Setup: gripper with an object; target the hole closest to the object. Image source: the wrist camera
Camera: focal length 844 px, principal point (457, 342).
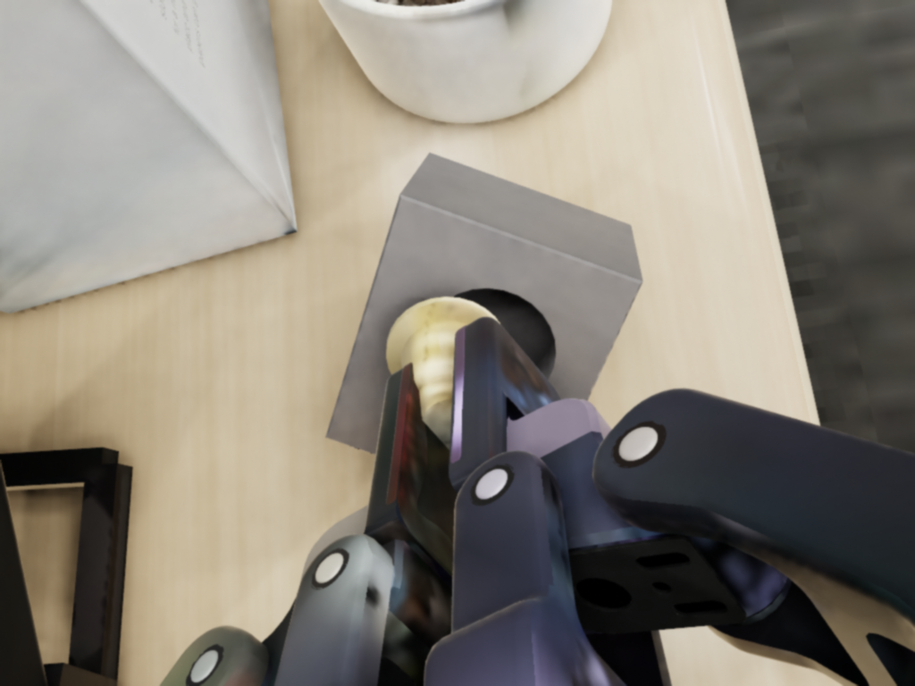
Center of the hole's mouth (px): (488, 351)
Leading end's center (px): (447, 350)
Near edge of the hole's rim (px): (504, 290)
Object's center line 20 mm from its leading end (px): (446, 419)
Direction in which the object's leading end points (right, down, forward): [-0.01, -0.51, 0.86]
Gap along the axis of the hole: 3.3 mm
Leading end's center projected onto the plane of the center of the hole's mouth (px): (449, 342)
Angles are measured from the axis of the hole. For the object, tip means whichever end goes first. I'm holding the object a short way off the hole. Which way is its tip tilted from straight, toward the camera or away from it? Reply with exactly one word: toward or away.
toward
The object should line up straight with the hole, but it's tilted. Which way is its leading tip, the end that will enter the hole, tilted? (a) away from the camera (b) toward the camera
b
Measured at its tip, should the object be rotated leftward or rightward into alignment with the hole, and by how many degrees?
Rightward, 8.5°
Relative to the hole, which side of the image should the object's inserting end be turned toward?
Right
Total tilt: 9.5°
